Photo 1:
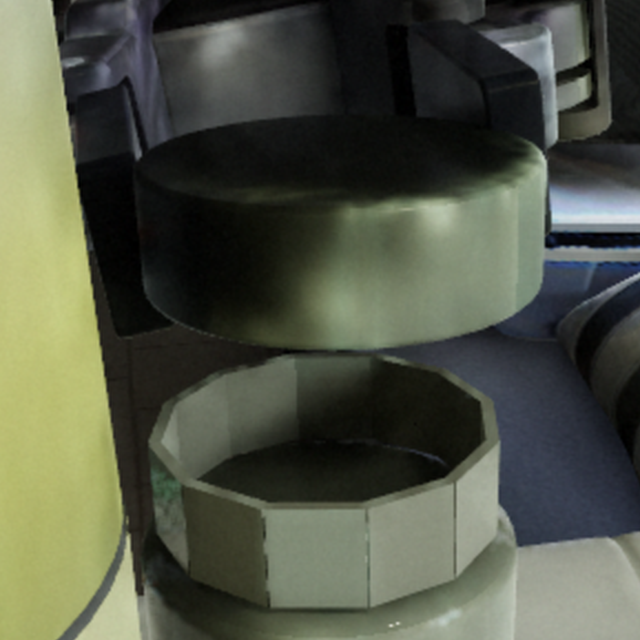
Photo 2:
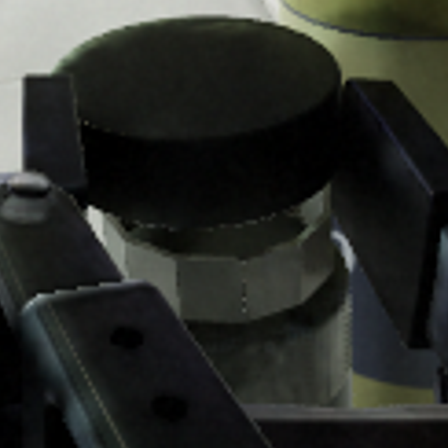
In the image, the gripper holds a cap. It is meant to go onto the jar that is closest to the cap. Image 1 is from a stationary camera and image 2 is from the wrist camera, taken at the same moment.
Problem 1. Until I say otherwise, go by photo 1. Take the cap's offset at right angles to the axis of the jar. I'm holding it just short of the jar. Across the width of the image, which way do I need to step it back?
To the left.
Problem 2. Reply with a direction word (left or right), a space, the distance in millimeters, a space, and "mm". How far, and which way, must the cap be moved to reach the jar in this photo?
left 2.7 mm
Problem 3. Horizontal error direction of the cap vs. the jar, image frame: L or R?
R
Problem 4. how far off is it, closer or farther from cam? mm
farther, 8.8 mm
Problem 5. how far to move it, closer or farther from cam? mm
closer, 8.8 mm
